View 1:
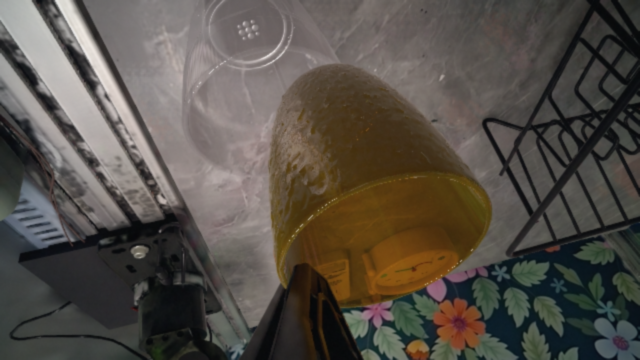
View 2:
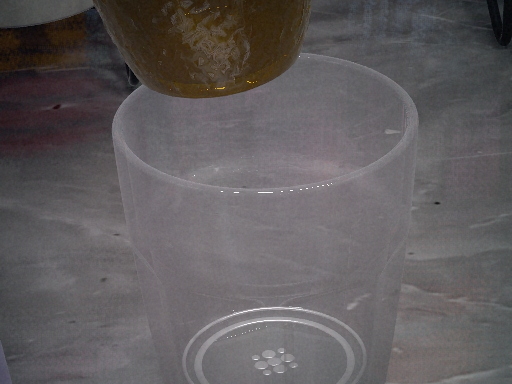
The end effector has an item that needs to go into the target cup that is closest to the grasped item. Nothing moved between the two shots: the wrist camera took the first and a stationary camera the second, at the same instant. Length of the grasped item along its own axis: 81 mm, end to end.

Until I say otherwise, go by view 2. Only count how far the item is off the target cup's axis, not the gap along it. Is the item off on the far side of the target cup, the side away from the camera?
Yes

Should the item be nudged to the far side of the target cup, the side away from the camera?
No

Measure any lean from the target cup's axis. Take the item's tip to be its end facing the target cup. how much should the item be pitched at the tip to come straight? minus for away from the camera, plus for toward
+3°

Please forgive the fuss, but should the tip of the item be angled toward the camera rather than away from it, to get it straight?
Yes

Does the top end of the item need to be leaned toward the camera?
No

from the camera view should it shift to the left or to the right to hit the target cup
to the right

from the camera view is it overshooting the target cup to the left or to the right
to the left

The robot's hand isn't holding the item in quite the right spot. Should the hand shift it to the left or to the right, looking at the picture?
It should shift it to the right.

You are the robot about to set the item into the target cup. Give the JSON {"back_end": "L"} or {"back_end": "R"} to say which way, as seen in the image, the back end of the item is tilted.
{"back_end": "L"}
